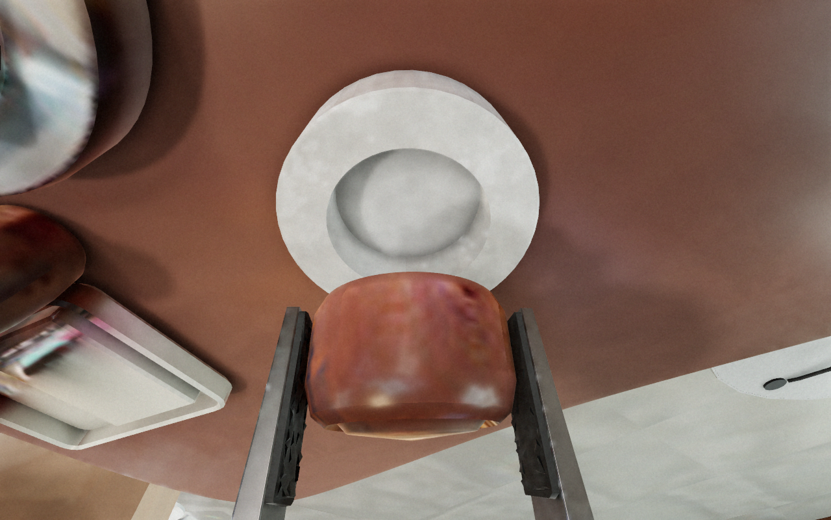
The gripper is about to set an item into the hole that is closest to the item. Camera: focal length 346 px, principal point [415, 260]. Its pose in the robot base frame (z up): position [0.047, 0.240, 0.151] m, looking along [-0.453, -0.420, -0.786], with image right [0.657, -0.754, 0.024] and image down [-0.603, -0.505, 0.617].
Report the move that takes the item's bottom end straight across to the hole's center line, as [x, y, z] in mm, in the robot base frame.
[7.4, 6.3, 0.0]

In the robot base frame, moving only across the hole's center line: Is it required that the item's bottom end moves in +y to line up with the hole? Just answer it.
yes

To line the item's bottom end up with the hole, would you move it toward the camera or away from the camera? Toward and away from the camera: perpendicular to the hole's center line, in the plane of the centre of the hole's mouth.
toward

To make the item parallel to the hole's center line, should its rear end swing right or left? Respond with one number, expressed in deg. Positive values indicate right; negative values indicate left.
0.0

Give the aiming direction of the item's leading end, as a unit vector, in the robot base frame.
[0.28, 0.25, -0.93]

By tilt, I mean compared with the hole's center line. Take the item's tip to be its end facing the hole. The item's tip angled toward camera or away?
toward

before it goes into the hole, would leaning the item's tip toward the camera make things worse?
yes

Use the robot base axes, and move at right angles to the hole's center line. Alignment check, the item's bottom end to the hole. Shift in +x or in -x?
+x
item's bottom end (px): [409, 311]
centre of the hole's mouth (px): [408, 228]
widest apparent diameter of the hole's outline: 164 px
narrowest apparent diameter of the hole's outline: 139 px
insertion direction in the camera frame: [-0.02, -0.62, 0.79]
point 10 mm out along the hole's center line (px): [409, 241]
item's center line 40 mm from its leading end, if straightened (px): [411, 416]
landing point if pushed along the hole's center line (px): [408, 246]
